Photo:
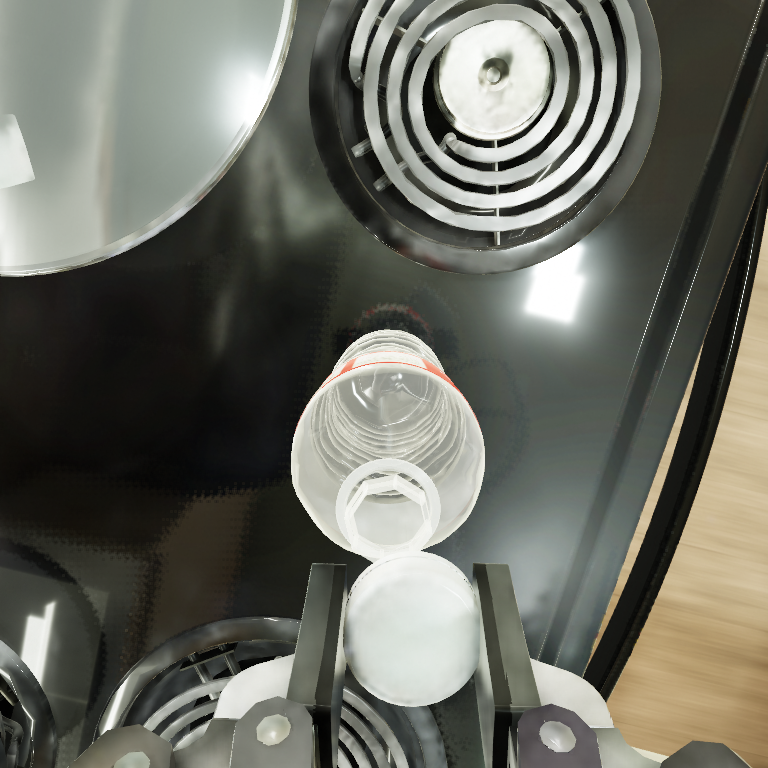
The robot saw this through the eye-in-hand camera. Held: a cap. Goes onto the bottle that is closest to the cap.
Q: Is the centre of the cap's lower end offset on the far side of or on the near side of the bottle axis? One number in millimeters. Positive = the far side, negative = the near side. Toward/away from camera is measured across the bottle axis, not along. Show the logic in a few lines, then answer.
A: Leading end at (411, 615), bottle at (388, 526)
Gap along the axis ≈ 31.5 mm
Pushed straight on, it lands at (408, 547)
Its miss has a component of 21.0 px to the far side
Scale that way ≈ 3.58 px/mm
Offset = 21.0 / 3.58 = 5.9 mm
Answer: 5.9
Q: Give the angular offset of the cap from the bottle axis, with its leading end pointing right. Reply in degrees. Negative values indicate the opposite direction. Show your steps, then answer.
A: Leading end at (411, 615)
10 mm back along its center line: (411, 637)
If it were straight, that would be at (412, 644)
The difference has a component of 0.6 px left
At about 5.13 px/mm, that's 0.6 / 5.13 = 0.1 mm
Its back end leans asin(0.1 / 10) = 1° that way, so its leading end points right
Answer: 1
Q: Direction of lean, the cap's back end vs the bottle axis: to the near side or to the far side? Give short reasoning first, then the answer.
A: Leading end at (411, 615)
10 mm back along its center line: (411, 637)
If it were straight, that would be at (412, 644)
The difference has a component of 6.6 px to the near side
At about 4.62 px/mm, that's 6.6 / 4.62 = 1.4 mm
Its back end leans asin(1.4 / 10) = 8° that way, so its leading end points to the far side
Answer: near side
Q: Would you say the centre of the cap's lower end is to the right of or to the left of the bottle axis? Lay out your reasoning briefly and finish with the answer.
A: Leading end at (411, 615), bottle at (388, 526)
Gap along the axis ≈ 31.5 mm
Pushed straight on, it lands at (408, 547)
Its miss has a component of 20.2 px right
Scale that way ≈ 3.84 px/mm
Offset = 20.2 / 3.84 = 5.3 mm
Answer: right
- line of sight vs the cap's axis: 24°
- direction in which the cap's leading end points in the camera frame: [0.04, -0.05, 1.00]
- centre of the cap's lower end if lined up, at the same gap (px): (386, 589)
